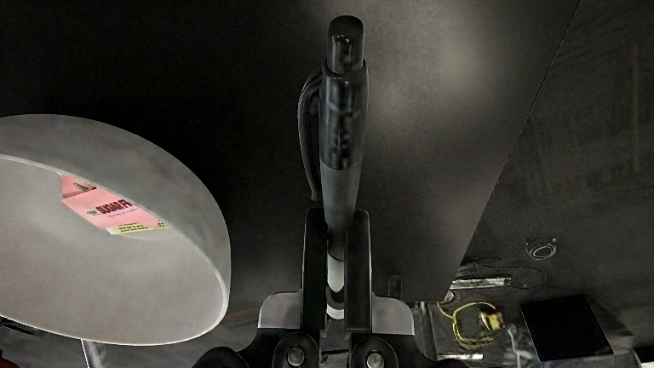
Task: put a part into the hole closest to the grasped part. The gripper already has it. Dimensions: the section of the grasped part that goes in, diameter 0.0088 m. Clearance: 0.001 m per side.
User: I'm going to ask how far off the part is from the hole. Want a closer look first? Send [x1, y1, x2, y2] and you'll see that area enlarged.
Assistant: [300, 250, 400, 350]
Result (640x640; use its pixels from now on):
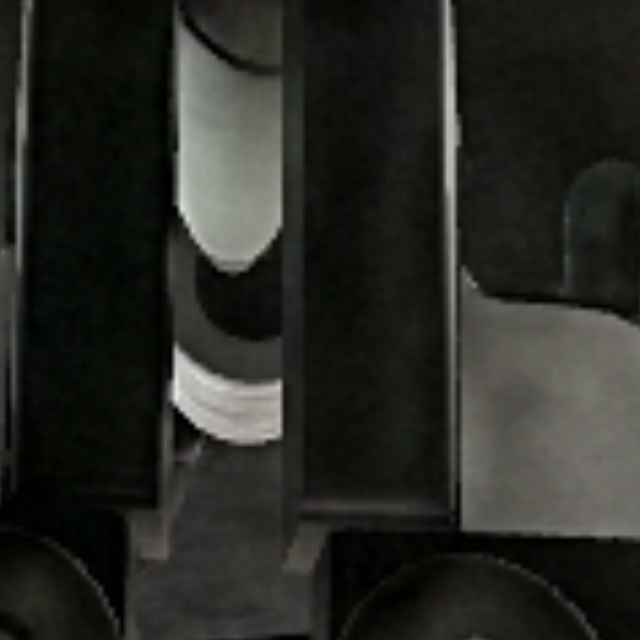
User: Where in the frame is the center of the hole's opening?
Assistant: (253, 279)
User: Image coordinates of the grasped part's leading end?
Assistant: (232, 248)
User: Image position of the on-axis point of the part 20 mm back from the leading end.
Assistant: (235, 169)
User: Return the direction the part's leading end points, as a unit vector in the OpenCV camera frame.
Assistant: [0.01, 0.54, 0.84]
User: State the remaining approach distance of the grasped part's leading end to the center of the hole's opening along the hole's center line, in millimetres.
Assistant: Can't tell exactly when looking along the axis: about 14 to 36 mm. A look from the side would help.
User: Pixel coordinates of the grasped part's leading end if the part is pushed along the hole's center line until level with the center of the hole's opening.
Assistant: (228, 305)
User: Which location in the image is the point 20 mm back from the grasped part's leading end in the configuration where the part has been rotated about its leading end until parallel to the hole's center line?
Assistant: (235, 190)
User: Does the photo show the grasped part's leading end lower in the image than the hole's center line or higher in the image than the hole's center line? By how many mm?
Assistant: 2.3 mm lower
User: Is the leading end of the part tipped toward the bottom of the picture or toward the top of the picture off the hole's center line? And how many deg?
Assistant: 4° down
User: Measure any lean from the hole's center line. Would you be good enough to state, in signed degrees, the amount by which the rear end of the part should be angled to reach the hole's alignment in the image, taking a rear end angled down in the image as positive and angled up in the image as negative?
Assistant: +4°
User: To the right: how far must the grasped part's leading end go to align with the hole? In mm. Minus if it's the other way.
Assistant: +2.3
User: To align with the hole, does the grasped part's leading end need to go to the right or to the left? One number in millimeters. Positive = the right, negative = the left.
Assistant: +2.3
